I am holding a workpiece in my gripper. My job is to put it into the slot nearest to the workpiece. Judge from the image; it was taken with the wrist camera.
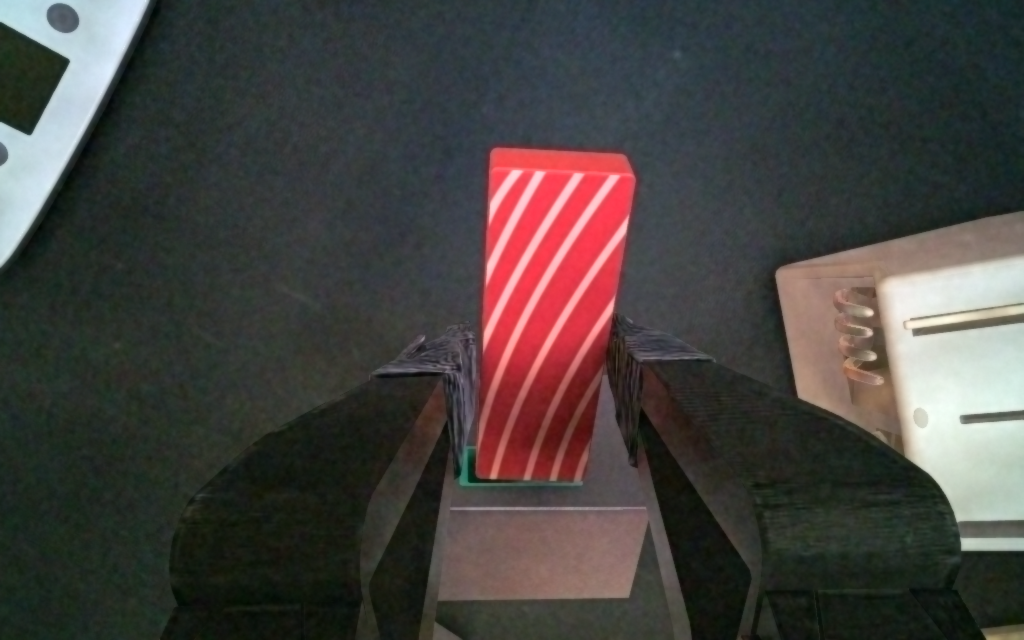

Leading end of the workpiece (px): (529, 465)
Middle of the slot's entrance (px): (519, 465)
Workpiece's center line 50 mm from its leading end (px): (548, 283)
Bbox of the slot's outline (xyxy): [467, 448, 574, 482]
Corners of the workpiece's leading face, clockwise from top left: (476, 448), (580, 451), (584, 483), (475, 480)
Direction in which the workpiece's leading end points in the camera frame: [-0.06, 0.83, 0.56]
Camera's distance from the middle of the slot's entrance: 18.8 cm
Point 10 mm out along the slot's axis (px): (522, 436)
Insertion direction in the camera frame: [-0.07, 0.83, 0.55]
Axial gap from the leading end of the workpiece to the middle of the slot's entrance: 13.1 mm
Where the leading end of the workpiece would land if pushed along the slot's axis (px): (525, 503)
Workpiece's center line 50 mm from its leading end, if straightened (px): (549, 282)
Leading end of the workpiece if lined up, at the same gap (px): (523, 427)
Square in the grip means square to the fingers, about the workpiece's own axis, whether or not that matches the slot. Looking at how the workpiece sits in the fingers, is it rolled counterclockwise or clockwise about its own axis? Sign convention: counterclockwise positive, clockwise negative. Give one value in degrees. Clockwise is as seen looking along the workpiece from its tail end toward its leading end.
1
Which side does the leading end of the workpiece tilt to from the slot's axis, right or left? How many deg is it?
0°
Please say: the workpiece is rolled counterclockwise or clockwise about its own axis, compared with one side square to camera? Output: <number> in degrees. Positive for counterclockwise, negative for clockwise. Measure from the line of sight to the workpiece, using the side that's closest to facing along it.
7
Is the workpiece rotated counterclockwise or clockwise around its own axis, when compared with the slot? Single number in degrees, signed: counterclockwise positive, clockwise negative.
-2
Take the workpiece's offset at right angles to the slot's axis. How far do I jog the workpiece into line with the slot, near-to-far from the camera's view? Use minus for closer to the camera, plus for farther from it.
+12.8 mm
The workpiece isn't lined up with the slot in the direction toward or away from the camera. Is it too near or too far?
Too near
